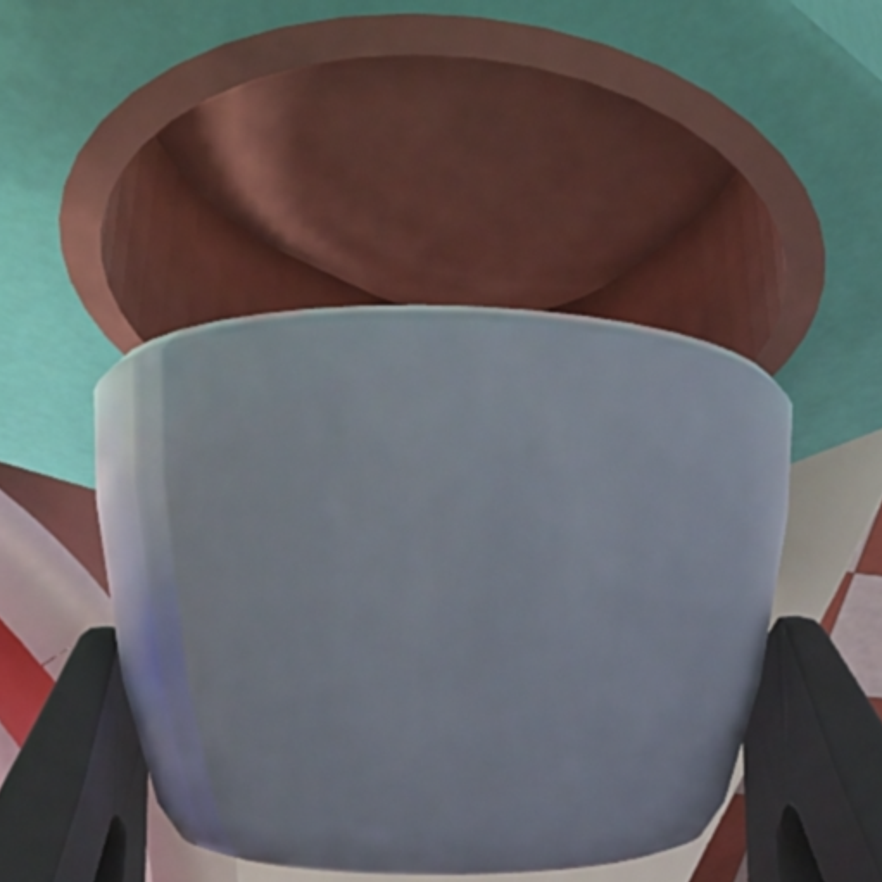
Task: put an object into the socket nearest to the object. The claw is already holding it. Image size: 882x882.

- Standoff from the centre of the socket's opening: 9.4 mm
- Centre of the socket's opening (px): [445, 325]
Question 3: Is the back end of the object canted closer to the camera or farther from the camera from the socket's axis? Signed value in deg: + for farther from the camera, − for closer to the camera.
16
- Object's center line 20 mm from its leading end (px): [445, 622]
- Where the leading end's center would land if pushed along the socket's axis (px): [447, 322]
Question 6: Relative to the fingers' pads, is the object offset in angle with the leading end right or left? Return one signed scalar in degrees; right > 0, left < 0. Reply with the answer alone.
1
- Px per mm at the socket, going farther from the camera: 5.6
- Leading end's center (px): [446, 408]
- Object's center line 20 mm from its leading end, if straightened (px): [444, 610]
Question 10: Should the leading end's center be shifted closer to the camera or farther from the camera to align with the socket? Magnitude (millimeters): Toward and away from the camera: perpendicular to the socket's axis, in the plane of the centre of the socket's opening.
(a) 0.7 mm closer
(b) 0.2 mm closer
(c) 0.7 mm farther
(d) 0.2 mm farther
c
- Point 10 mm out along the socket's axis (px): [444, 417]
